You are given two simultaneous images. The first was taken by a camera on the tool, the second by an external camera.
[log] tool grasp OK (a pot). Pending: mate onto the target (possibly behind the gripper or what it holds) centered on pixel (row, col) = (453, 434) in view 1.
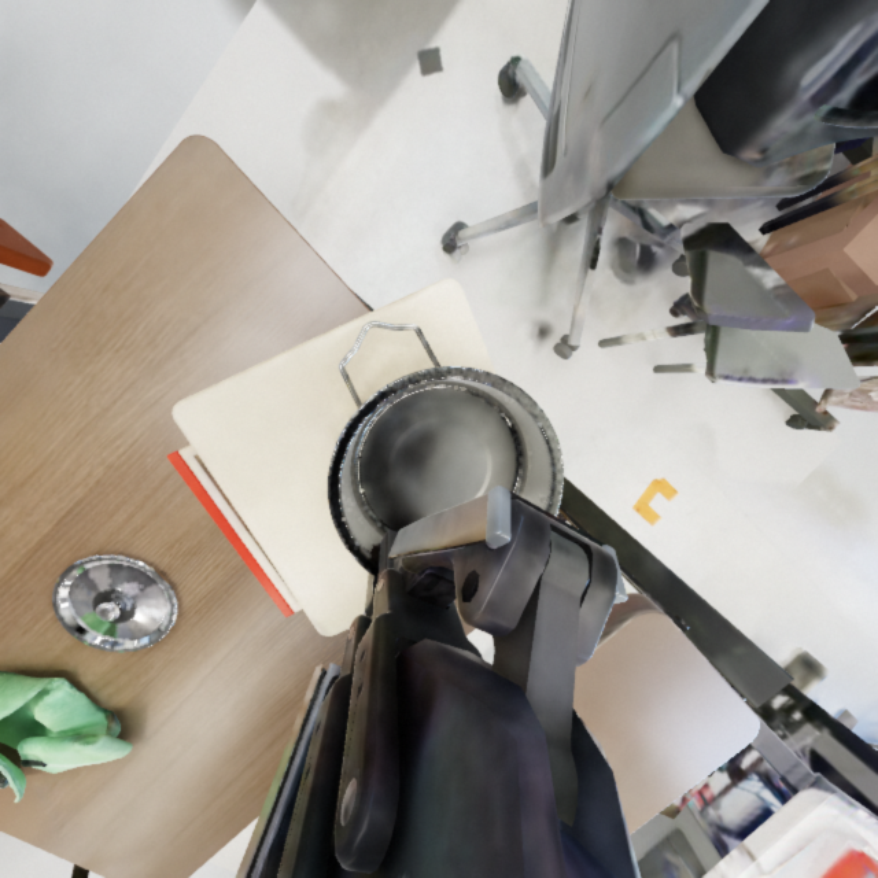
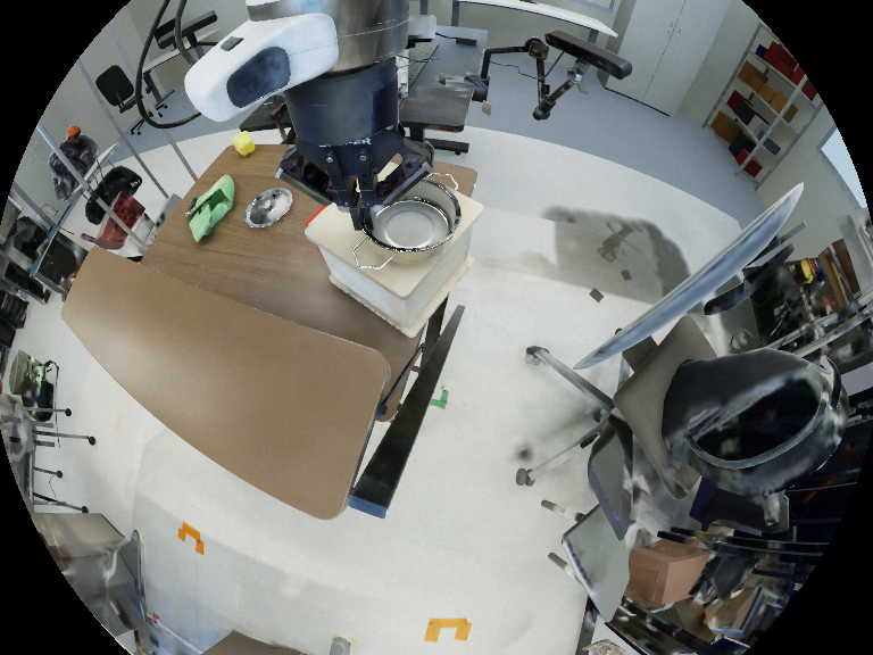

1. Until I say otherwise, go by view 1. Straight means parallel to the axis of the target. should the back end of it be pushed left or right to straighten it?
left
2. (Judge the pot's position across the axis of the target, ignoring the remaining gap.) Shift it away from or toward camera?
Toward
